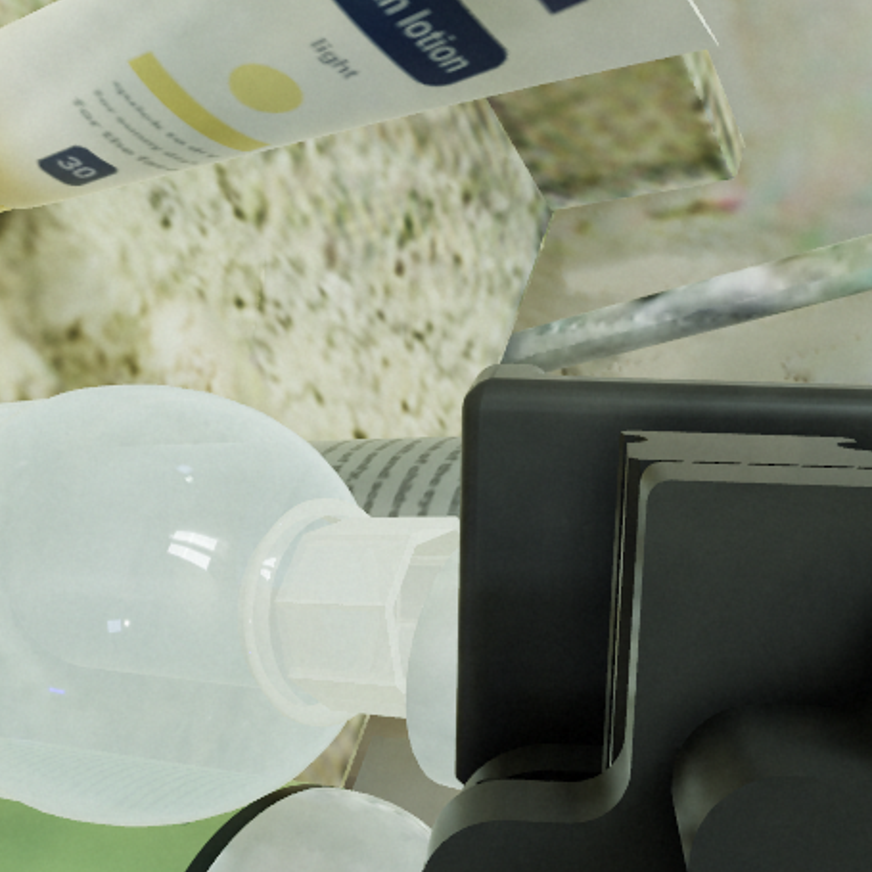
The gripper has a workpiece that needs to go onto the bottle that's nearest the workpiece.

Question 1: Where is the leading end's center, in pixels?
(473, 657)

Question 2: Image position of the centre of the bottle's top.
(447, 617)

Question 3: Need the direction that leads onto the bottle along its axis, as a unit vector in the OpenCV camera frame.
[-0.83, -0.01, 0.55]

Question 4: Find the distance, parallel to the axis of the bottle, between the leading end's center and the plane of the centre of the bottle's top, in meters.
0.0044 m

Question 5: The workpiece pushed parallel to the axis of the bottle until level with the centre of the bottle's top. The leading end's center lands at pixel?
(441, 655)

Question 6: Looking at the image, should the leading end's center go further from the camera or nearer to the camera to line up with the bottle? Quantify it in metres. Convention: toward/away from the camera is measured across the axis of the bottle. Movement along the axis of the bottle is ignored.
further, 0.0007 m

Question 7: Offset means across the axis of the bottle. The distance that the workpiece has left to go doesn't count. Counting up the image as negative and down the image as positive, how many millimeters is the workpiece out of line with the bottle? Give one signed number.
+4.3 mm

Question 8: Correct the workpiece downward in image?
No

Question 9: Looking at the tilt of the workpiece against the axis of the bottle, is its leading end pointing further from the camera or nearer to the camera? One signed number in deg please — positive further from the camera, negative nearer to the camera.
-6

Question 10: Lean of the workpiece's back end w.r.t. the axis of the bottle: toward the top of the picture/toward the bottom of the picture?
down

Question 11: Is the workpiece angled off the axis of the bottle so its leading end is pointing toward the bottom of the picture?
no
